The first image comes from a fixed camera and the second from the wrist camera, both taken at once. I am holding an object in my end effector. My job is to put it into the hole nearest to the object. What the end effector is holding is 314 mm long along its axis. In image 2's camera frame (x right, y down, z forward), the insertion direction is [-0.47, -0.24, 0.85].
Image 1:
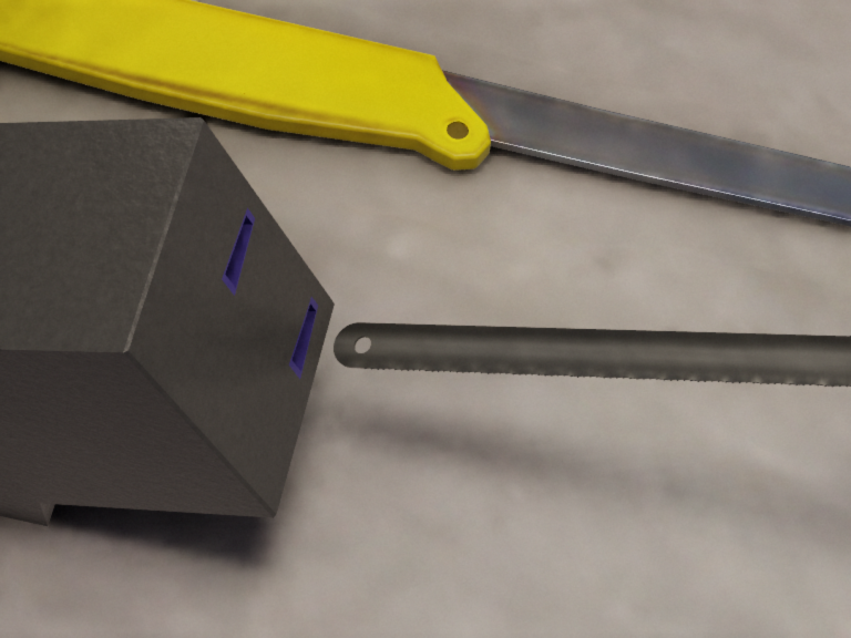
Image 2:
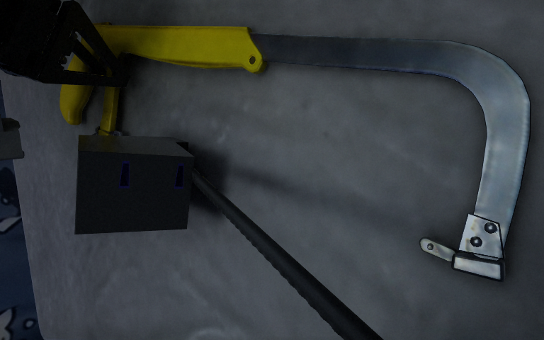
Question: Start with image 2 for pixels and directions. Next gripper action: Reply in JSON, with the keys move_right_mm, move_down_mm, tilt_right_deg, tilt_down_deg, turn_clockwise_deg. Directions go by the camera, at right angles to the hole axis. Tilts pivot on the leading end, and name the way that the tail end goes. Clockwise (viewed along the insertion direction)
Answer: {"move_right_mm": -7.2, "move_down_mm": 1.2, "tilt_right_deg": 0, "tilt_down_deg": -1, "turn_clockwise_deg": 0}

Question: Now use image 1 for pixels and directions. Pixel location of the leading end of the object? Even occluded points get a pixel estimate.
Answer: [334, 344]

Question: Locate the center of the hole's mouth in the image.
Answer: [305, 337]

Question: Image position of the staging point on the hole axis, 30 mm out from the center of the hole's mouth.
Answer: [435, 340]

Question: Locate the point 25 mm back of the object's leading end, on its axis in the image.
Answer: [441, 347]

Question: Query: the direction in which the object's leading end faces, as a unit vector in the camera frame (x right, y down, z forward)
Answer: [-0.92, -0.02, 0.40]

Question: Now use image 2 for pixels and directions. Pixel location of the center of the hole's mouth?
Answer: [180, 176]

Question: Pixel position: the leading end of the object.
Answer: [192, 174]

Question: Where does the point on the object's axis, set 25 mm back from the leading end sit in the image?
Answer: [203, 185]

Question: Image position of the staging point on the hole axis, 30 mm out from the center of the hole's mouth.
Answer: [192, 189]

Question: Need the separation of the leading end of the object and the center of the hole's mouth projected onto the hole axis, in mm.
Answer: 3.3

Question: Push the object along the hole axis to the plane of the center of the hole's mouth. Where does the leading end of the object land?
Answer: [191, 173]

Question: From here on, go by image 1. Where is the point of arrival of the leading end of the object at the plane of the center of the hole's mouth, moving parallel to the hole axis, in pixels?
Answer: [320, 344]

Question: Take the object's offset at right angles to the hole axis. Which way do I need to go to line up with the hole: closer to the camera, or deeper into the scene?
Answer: Closer to the camera.

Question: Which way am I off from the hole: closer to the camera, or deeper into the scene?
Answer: Deeper into the scene.
